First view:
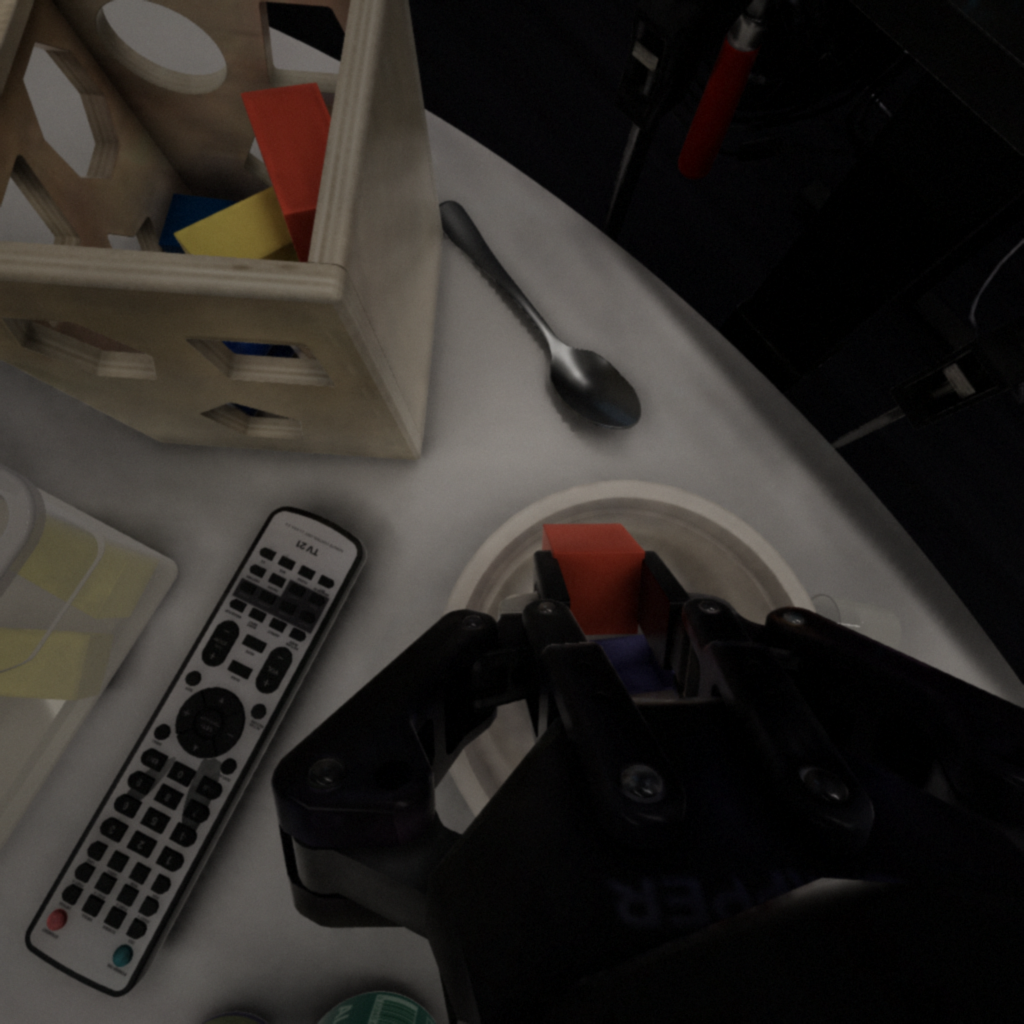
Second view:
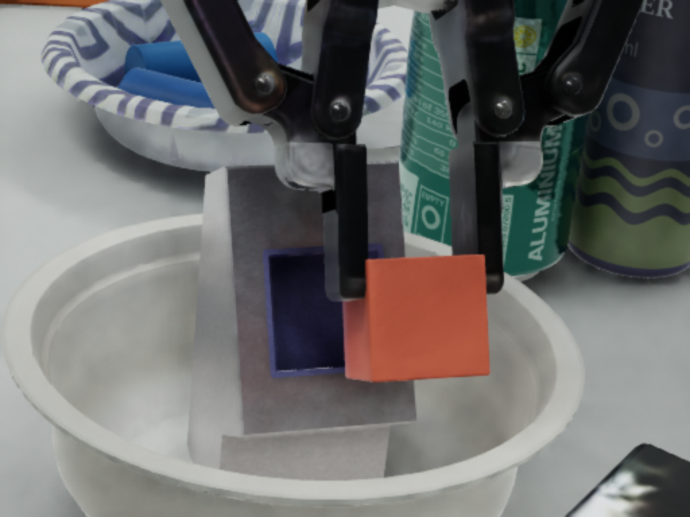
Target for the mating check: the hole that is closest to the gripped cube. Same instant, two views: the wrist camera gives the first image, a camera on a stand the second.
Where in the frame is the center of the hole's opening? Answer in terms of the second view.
x=327, y=309
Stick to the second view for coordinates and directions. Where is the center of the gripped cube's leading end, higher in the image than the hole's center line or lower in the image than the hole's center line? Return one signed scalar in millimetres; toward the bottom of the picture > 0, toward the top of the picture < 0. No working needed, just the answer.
4.0
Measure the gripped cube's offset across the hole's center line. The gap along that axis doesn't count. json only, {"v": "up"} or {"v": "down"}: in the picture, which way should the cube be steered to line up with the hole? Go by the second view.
{"v": "up"}
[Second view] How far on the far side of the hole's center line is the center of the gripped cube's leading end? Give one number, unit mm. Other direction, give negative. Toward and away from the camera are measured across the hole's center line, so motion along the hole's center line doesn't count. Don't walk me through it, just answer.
12.6
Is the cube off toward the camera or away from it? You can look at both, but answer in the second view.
away
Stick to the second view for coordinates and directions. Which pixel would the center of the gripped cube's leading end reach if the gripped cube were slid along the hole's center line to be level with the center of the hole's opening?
x=374, y=320
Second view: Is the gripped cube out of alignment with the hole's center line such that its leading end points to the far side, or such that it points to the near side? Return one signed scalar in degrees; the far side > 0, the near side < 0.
5
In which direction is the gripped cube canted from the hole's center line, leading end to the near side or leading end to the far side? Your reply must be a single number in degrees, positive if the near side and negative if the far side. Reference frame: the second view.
-5
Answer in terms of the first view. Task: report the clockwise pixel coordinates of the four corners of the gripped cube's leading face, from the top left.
x=540, y=597, x=615, y=596, x=638, y=634, x=550, y=636
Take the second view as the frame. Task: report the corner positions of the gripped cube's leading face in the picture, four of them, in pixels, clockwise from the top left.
x=340, y=262, x=452, y=257, x=456, y=372, x=345, y=378
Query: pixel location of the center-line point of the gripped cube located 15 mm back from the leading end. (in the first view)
x=587, y=575
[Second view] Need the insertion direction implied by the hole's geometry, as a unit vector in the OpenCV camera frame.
[-0.30, 0.06, 0.95]
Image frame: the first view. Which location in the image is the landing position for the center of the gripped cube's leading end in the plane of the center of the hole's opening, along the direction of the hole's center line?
x=587, y=661
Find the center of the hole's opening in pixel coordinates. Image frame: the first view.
x=624, y=663
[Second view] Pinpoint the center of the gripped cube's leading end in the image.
x=399, y=317
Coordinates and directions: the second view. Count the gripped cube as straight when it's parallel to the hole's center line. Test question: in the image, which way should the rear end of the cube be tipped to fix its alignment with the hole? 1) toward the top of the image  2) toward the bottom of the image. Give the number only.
1
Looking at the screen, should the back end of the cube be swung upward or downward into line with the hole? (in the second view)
upward
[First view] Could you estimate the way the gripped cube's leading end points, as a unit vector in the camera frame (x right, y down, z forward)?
[-0.01, 0.96, 0.27]
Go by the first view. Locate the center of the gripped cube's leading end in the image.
x=585, y=614
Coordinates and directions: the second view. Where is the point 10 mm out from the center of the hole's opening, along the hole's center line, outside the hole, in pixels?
x=338, y=308
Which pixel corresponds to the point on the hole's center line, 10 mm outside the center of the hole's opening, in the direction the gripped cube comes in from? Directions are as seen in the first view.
x=623, y=639
